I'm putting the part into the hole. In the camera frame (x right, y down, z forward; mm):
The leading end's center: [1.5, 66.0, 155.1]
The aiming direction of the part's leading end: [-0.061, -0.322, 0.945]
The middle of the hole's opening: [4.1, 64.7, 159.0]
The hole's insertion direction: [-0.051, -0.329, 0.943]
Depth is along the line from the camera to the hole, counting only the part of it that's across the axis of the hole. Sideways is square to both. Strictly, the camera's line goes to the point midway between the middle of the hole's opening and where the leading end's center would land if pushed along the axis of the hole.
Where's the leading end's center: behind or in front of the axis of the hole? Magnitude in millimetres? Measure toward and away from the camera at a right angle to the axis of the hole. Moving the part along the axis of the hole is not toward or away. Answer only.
in front, 0.3 mm

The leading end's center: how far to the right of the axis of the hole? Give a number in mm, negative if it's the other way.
-2.9

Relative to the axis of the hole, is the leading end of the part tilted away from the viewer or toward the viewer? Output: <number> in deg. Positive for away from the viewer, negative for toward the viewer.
0

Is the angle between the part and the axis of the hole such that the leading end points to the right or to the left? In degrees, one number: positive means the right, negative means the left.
-1
